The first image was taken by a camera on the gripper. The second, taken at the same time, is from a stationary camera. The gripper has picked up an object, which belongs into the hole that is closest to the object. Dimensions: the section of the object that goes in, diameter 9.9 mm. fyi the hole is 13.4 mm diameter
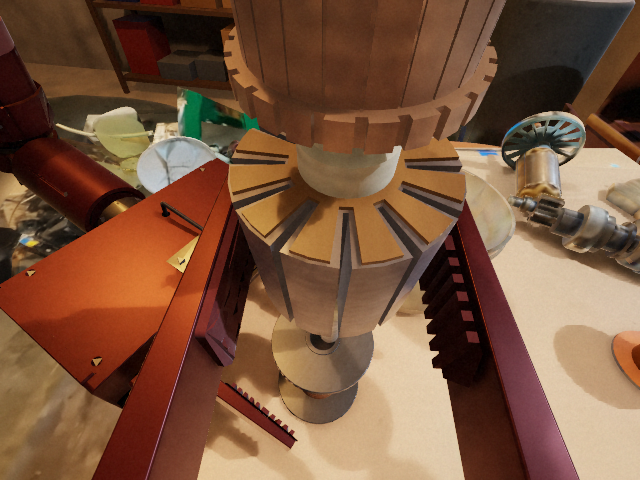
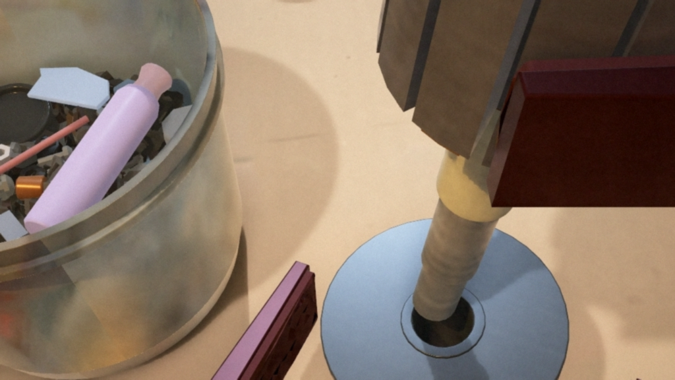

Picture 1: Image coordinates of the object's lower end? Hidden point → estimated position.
(329, 333)
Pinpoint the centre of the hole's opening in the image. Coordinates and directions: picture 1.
(322, 337)
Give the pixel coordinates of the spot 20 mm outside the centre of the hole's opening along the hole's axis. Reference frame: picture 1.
(324, 319)
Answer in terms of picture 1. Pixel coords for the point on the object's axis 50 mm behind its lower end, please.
(332, 298)
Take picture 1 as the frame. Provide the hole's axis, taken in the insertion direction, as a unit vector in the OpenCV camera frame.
[-0.04, 0.69, 0.72]
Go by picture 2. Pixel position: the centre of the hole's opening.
(442, 318)
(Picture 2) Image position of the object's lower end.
(433, 303)
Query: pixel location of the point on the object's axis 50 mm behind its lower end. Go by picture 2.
(482, 171)
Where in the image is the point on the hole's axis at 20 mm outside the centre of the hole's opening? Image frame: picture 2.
(442, 273)
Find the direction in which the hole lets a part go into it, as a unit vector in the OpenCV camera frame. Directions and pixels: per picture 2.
[0.10, 0.58, 0.81]
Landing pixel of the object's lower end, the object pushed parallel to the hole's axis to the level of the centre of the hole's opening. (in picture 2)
(433, 306)
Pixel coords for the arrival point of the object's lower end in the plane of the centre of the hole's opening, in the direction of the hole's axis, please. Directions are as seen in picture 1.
(329, 335)
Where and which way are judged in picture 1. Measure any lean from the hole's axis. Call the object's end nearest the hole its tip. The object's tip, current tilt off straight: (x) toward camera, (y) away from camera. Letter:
y
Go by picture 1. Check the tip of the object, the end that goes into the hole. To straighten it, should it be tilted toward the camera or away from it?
Toward the camera
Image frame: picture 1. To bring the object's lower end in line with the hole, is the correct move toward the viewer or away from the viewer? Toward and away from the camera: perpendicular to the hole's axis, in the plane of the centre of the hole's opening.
Toward
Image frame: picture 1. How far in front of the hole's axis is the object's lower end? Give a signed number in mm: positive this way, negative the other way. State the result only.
-1.8
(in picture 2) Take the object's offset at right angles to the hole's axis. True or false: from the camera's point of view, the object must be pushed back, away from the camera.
False
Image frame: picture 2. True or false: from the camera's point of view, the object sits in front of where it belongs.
False
